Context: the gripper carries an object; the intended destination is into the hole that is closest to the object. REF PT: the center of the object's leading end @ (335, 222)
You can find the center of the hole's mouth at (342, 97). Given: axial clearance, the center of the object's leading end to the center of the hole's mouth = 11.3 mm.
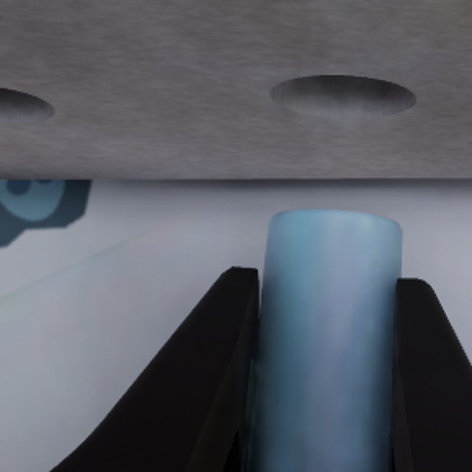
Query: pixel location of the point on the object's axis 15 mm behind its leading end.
(326, 378)
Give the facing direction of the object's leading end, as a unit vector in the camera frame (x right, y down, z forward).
[0.06, -0.92, 0.39]
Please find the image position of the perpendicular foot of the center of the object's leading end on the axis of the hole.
(338, 210)
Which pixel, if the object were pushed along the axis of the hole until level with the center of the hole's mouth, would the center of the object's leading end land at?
(339, 114)
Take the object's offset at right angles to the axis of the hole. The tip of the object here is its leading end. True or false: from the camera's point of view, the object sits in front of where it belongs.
False
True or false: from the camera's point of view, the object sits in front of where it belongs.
False
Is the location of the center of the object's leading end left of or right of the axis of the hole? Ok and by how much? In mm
0.2 mm left
